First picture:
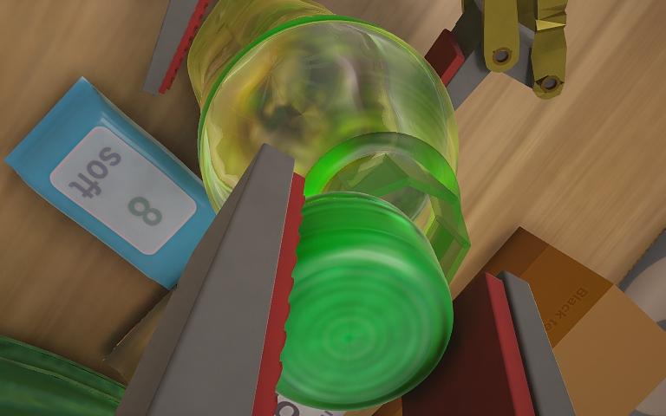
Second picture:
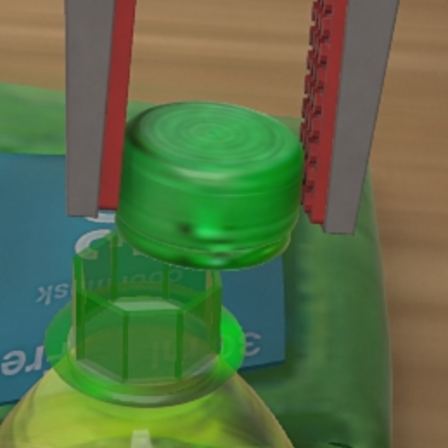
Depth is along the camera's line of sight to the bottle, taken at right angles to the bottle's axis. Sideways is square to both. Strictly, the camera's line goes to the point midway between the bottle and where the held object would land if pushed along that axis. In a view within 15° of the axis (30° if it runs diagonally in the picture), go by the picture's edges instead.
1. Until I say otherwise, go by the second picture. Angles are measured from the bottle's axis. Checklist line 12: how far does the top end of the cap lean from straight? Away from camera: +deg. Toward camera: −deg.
9°
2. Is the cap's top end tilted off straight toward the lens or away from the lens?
Away from the lens, 9 degrees.
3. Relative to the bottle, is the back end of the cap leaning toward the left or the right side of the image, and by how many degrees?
Toward the right side, 3 degrees
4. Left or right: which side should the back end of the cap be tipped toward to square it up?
Left
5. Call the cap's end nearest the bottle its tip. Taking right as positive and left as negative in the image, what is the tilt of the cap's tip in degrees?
-3°
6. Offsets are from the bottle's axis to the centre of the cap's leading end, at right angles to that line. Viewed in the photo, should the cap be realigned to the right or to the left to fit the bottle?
Left
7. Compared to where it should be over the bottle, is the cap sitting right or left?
right
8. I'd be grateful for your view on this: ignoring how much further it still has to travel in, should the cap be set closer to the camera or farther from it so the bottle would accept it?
closer
